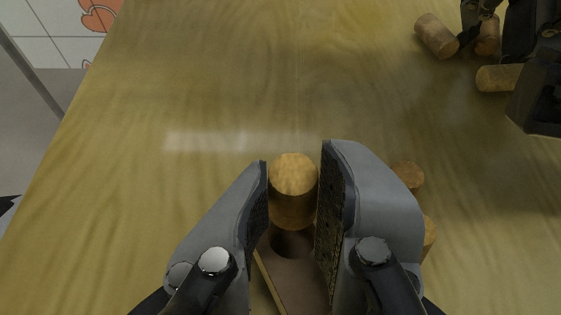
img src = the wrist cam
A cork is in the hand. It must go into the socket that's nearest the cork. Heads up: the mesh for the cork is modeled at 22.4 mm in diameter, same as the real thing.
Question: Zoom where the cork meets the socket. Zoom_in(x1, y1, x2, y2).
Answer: zoom_in(210, 110, 380, 280)
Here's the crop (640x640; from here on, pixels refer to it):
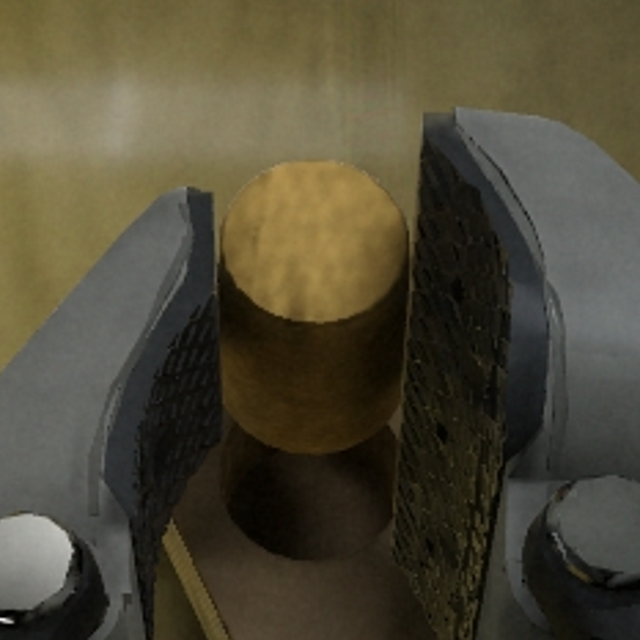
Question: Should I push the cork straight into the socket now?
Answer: Not yet. Swing the cork's back end 6 degrees away from the camera, pivoting on its lower end. Move the cork 3.7 mm towards the camera. Then slide it straight in.
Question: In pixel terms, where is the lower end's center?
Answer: (311, 360)
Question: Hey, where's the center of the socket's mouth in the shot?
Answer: (311, 470)
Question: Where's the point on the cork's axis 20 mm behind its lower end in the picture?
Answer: (313, 284)
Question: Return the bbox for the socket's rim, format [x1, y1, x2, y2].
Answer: [217, 385, 404, 561]
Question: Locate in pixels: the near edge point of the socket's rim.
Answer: (310, 561)
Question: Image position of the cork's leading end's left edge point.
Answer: (212, 358)
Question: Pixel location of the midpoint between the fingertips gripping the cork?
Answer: (313, 208)
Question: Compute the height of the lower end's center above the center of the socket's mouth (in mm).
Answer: 21.6
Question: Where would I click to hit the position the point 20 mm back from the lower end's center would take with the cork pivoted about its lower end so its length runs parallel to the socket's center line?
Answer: (312, 265)
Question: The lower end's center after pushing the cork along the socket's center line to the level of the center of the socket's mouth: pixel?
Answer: (310, 442)
